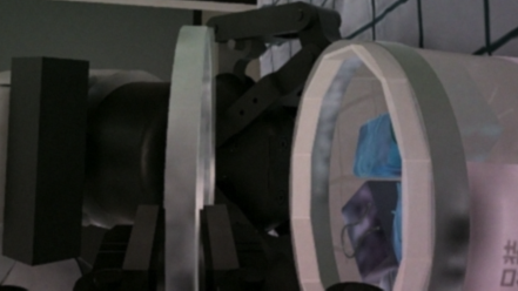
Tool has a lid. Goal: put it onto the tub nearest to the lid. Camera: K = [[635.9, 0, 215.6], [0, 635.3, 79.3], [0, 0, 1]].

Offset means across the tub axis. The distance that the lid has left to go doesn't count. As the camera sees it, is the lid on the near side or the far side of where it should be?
the far side
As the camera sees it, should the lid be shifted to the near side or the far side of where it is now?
the near side
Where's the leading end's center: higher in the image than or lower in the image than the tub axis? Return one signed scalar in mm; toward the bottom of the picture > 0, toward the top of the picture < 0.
0
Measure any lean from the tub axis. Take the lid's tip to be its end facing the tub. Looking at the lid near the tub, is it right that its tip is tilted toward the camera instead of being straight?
Yes
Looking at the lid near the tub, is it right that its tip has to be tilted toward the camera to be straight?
No
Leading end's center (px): (210, 188)
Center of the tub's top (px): (335, 192)
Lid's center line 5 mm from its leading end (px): (194, 187)
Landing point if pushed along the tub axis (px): (327, 190)
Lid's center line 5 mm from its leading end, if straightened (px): (194, 187)
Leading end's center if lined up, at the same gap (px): (214, 189)
